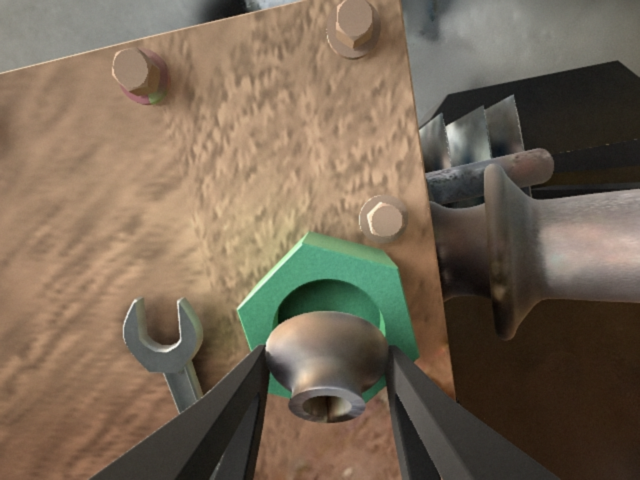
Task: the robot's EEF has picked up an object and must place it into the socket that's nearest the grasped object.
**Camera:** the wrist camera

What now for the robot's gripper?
Swing the object's tail end 28° nearer to the camera, pivoting on its leading end. Then slide it straight in.
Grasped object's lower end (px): (326, 346)
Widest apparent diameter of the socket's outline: 114 px
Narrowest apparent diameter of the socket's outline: 105 px
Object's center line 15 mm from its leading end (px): (326, 389)
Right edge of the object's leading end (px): (386, 347)
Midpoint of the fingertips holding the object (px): (327, 358)
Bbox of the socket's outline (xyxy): [272, 279, 385, 384]
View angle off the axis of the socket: 27°
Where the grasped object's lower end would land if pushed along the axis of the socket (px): (327, 332)
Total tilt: 28°
